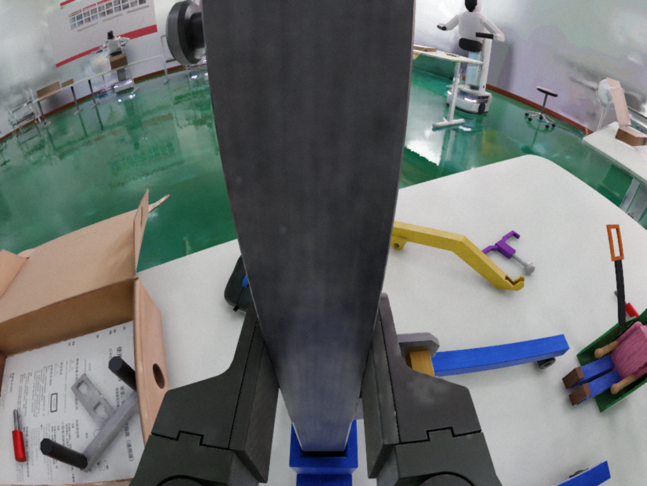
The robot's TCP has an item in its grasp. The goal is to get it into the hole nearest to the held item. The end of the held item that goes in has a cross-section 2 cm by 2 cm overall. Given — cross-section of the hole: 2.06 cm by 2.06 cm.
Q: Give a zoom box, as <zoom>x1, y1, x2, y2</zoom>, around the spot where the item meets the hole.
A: <zoom>280, 360, 390, 470</zoom>
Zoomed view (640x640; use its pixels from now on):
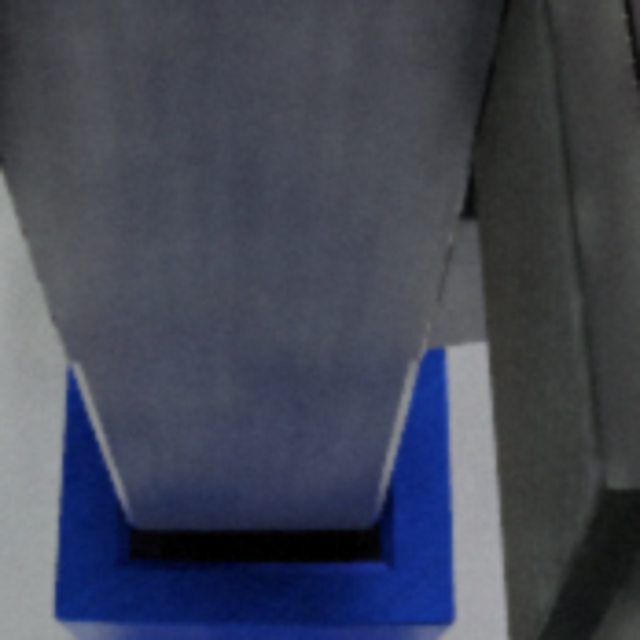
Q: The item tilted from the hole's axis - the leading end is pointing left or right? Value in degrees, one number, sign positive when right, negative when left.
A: 0
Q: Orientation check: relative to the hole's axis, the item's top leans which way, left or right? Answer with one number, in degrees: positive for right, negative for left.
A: 0
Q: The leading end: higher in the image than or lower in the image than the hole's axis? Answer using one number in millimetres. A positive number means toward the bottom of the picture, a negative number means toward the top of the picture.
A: -2.0
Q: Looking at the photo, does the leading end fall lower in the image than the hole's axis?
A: no
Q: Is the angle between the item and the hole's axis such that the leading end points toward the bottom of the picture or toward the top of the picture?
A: down
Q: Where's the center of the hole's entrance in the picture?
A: (256, 446)
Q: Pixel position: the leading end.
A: (252, 420)
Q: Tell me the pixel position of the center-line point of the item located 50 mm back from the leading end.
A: (244, 208)
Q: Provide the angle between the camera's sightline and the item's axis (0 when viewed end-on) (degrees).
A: 15°
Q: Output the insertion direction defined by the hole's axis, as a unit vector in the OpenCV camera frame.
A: [0.01, 0.75, 0.67]
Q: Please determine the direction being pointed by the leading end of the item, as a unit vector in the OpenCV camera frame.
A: [0.01, 0.77, 0.64]
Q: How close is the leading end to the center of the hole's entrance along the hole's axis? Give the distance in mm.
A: Can't tell exactly when looking along the axis: probably 0 to 9 mm. A side view would settle it.
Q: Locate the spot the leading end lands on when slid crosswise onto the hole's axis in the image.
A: (256, 442)
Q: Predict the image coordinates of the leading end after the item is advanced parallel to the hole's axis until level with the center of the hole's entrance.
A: (253, 424)
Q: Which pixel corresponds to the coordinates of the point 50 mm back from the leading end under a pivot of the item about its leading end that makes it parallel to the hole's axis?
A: (242, 239)
